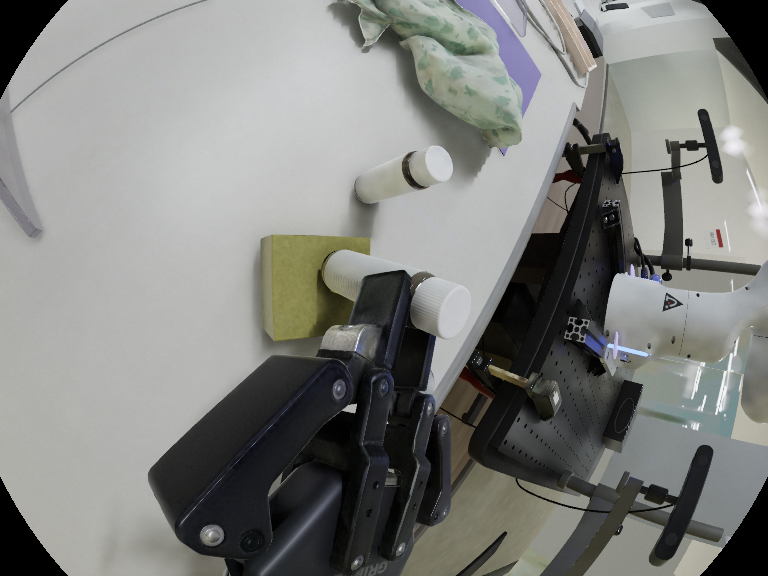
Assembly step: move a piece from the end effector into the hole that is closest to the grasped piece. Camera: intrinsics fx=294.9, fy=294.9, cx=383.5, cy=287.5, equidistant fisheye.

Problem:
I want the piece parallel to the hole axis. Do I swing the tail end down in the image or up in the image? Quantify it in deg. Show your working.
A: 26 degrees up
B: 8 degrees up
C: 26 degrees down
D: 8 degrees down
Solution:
Leading end at x=339, y=270
50 mm back along its center line: x=403, y=294
If it were straight, that would be at x=391, y=275
The difference has a component of 17.3 px down in the image
At about 2.4 px/mm, that's 17.3 / 2.4 = 7.2 mm
Its tail end leans asin(7.2 / 50) = 8° that way, so its leading end points up in the image
Answer: B
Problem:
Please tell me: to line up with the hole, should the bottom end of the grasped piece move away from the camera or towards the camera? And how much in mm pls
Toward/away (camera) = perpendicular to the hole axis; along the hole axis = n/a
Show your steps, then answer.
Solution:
Leading end at x=339, y=270, hole at x=340, y=271
Gap along the axis ≈ 4.2 mm
Pushed straight in, it lands at x=336, y=269
Its miss has a component of 4.8 px towards the camera
Scale that way ≈ 1.6 px/mm
Offset = 4.8 / 1.6 = 3.0 mm
Answer: Away, 3.0 mm
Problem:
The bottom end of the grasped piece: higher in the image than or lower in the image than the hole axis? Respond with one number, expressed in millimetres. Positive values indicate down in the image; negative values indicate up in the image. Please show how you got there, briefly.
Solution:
Leading end at x=339, y=270, hole at x=340, y=271
Gap along the axis ≈ 4.2 mm
Pushed straight in, it lands at x=336, y=269
Its miss has a component of 1.5 px up in the image
Scale that way ≈ 1.76 px/mm
Offset = 1.5 / 1.76 = 0.9 mm
Answer: -0.9
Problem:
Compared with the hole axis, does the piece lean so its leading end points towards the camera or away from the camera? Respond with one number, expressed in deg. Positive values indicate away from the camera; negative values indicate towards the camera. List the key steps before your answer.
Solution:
If it were straight, the piece would be seen about 25° from end-on
It's seen about 35° from end-on
Its tail end leans 35 - 25 = 10° away from the camera, so its leading end points towards the camera
Answer: -10
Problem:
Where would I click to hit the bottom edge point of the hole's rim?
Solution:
x=338, y=293
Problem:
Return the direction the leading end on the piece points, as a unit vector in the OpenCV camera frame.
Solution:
[-0.66, -0.25, 0.71]
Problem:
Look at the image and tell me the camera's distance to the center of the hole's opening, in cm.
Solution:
16.8 cm
